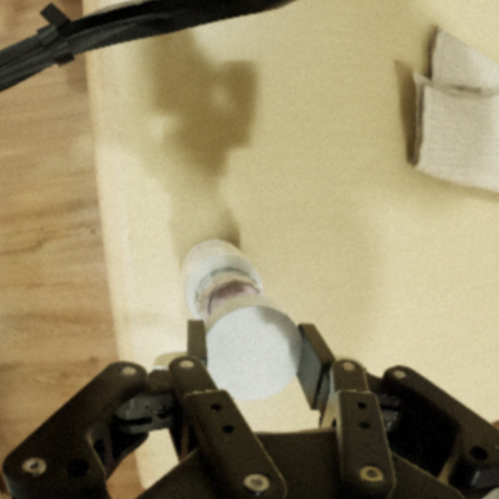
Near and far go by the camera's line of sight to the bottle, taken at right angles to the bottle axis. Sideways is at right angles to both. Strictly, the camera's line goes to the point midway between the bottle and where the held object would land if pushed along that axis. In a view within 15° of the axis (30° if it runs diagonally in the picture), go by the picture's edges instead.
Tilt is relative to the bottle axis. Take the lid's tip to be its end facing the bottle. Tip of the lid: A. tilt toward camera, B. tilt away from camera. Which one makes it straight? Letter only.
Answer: A

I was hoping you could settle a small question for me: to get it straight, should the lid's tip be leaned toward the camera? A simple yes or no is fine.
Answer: Yes

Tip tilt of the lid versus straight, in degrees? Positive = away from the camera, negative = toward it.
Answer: +5°
